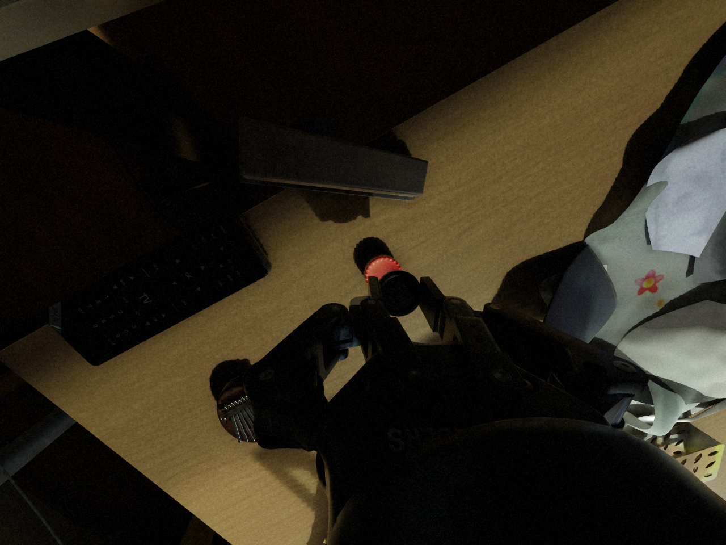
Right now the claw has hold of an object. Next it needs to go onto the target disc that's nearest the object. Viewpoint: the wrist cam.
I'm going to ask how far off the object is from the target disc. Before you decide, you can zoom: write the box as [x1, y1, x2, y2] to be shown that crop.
[340, 230, 450, 340]
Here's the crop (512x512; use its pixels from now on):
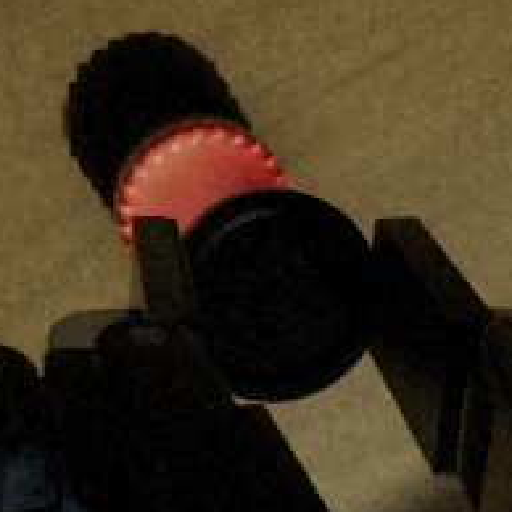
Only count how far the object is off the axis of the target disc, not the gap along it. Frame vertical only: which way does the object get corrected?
Toward the top
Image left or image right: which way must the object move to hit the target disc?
Image left
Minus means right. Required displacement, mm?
3.5 mm
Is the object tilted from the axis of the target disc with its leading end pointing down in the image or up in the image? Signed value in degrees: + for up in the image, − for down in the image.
-13
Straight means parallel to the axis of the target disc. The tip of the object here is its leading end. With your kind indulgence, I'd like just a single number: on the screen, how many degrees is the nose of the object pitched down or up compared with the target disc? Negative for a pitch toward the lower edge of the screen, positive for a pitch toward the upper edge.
-13°
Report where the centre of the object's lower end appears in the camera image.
[267, 290]
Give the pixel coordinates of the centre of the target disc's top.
[205, 210]
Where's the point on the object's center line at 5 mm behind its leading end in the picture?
[274, 295]
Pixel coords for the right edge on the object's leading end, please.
[370, 287]
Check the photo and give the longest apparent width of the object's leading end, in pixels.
208
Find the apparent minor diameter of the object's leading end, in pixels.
203
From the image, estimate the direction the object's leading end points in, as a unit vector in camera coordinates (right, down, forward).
[-0.04, -0.06, 1.00]
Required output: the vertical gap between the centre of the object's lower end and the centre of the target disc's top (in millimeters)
34.2
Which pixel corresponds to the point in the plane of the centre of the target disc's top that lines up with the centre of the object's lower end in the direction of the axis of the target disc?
[223, 222]
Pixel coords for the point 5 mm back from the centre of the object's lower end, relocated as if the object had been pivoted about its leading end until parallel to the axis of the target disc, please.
[275, 303]
